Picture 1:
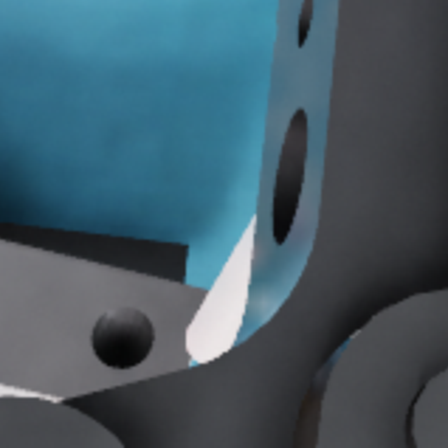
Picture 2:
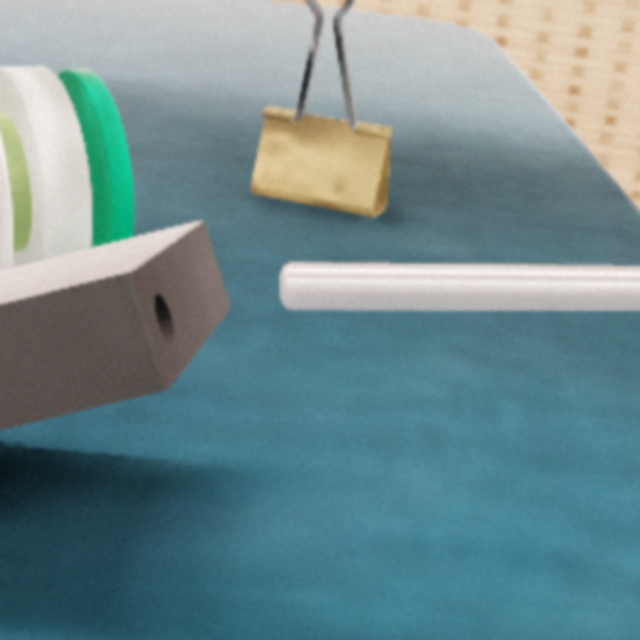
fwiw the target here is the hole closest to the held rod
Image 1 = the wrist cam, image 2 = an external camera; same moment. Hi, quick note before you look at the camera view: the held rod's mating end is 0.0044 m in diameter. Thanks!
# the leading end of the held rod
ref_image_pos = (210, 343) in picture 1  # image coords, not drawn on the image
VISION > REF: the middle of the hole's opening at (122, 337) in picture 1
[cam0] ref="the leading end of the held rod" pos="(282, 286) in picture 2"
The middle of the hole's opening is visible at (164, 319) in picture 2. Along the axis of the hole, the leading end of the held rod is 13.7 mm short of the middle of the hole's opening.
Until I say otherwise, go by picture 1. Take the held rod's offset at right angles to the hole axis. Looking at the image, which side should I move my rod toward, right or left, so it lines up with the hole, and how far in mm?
Left, 6.5 mm

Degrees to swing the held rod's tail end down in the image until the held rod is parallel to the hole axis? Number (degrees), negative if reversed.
12

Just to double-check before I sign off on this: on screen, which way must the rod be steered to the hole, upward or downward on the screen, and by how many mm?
Upward, 2.7 mm

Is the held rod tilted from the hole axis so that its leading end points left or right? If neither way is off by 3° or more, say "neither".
Left

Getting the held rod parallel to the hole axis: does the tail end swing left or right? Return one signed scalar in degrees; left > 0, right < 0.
7
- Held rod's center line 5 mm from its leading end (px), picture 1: (224, 319)
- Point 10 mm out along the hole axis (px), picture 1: (130, 314)
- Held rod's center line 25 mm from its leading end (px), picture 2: (549, 287)
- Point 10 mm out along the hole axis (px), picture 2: (259, 296)
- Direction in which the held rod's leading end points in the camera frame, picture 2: [-1.00, -0.02, 0.08]
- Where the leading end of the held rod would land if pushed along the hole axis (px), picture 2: (144, 320)
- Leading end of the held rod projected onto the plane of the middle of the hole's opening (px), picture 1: (195, 373)
